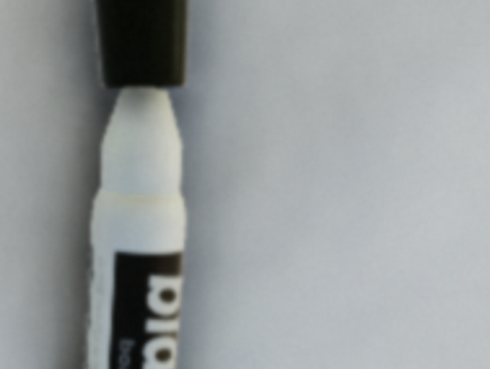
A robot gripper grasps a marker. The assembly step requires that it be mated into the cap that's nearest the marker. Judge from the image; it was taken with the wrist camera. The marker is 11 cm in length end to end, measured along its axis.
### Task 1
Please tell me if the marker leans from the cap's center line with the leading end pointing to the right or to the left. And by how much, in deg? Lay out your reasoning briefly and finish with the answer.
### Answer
Leading end at (144, 89)
50 mm back along its center line: (130, 356)
If it were straight, that would be at (146, 357)
The difference has a component of 15.6 px to the left
At about 5.22 px/mm, that's 15.6 / 5.22 = 3.0 mm
Its back end leans asin(3.0 / 50) = 3° that way, so its leading end points to the right
Final answer: right, 3°

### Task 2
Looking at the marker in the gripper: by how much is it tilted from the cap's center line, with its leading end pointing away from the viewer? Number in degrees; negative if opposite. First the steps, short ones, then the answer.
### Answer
Leading end at (144, 89)
50 mm back along its center line: (130, 356)
If it were straight, that would be at (146, 357)
The difference has a component of 0.3 px away from the viewer
At about 1.56 px/mm, that's 0.3 / 1.56 = 0.2 mm
Its back end leans asin(0.2 / 50) = 0° that way
Final answer: 0

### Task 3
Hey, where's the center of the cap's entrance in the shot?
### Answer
(143, 84)

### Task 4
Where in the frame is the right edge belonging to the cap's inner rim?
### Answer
(184, 84)

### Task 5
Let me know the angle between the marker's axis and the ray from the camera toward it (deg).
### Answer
88°

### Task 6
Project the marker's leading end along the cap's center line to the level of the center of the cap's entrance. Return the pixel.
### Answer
(144, 84)
